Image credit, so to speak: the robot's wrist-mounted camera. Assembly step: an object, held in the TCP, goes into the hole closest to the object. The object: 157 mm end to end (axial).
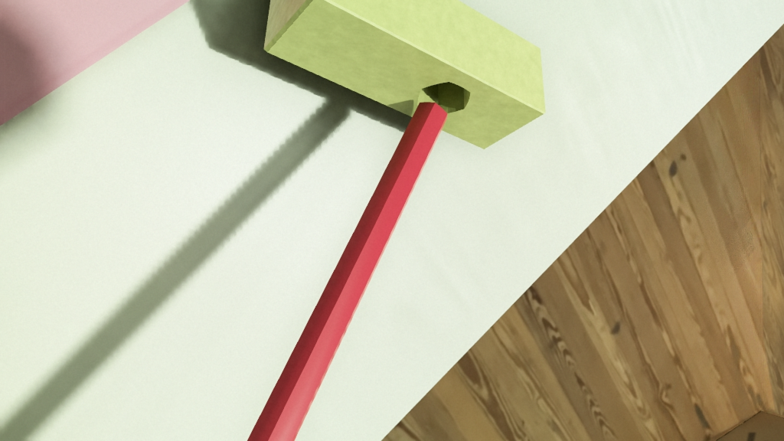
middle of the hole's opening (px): (443, 99)
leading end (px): (432, 113)
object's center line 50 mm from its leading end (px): (350, 280)
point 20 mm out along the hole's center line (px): (443, 169)
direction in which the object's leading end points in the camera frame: [0.38, -0.79, 0.49]
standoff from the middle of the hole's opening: 3.1 mm
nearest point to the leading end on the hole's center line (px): (443, 109)
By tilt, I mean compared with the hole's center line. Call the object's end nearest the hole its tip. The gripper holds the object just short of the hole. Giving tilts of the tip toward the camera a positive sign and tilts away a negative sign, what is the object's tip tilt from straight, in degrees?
-8°
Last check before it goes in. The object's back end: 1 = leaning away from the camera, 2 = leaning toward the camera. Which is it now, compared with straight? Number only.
2
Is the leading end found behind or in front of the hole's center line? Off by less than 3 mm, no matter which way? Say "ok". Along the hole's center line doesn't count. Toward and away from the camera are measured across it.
ok
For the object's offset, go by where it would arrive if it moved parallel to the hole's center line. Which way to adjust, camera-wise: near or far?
Near.
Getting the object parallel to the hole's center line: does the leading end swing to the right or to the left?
left
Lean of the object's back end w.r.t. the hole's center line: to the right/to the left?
left
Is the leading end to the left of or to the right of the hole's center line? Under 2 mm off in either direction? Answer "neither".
left
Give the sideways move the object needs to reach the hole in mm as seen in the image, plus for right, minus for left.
+2.9 mm
